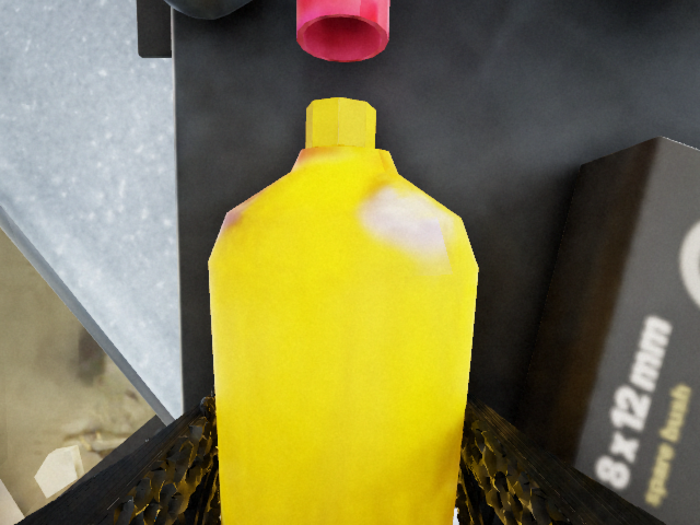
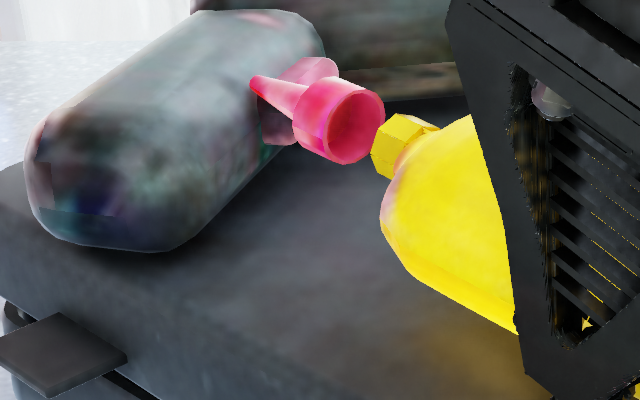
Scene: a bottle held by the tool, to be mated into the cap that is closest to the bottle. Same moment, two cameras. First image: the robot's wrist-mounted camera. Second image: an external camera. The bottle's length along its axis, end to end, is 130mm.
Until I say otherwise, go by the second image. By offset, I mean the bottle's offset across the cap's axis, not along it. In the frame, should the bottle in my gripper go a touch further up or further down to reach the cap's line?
down
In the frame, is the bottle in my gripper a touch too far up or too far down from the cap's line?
up
